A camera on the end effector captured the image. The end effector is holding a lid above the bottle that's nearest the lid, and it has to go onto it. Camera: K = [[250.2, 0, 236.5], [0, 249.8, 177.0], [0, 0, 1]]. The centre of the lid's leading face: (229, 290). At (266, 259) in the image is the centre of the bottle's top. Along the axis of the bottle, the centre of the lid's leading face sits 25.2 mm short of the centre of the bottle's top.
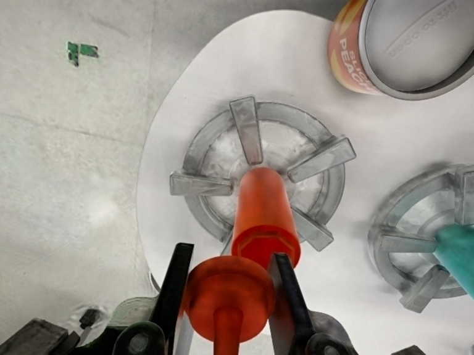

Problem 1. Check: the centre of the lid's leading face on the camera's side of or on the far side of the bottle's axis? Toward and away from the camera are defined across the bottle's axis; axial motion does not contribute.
camera's side

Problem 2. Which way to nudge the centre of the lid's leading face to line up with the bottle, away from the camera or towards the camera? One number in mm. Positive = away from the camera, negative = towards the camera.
+5.1

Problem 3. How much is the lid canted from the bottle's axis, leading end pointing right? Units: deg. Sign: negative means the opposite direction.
-4

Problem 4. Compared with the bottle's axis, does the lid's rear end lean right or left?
right

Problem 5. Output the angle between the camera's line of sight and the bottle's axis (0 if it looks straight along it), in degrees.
40°

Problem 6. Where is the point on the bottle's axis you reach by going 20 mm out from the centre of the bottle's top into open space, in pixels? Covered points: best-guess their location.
(268, 291)

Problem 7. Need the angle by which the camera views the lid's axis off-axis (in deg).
45°

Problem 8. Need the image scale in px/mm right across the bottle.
2.1

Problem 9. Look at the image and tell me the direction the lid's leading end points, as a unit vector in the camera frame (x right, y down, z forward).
[-0.02, -0.35, 0.93]

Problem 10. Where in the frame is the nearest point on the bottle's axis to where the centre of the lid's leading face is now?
(269, 301)

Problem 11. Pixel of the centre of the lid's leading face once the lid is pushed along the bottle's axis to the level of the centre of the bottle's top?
(233, 249)
